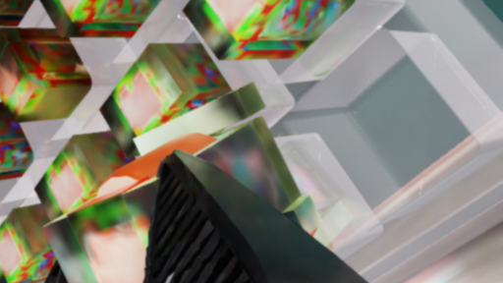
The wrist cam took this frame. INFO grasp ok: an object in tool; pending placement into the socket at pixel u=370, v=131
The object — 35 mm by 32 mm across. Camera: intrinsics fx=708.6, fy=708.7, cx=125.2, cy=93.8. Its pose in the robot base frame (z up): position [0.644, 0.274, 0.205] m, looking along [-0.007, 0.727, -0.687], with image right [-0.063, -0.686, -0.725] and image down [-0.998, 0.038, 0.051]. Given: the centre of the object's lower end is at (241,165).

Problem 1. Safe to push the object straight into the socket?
Not yet. Tilt the object's rear end 13° up in the image and 7° away from the camera, pivoting on its leading end. Roll it 17° counterclockwise, as seen from its rear end. Shift the object 2.3 mm up in the image and 18.0 mm towards the camera. Then push it straight in.
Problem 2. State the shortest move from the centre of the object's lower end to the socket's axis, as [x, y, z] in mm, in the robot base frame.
[5.5, -17.4, 0.0]
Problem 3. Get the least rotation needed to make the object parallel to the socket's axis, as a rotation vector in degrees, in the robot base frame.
[-9, 12, 0]
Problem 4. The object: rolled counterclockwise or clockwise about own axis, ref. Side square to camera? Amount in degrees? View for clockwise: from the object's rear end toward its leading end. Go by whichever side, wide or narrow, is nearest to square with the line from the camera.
clockwise, 11°
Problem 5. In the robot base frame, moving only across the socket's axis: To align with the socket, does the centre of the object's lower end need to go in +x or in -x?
+x
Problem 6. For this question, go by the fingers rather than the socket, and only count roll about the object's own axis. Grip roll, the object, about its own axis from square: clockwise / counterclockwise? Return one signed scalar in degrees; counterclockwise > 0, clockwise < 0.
-15
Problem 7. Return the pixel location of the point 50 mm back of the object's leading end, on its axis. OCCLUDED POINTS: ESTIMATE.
(121,249)
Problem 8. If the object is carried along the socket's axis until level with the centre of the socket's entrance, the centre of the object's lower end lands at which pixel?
(312,151)
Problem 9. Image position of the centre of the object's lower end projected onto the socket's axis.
(301,144)
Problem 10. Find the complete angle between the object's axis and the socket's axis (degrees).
15°
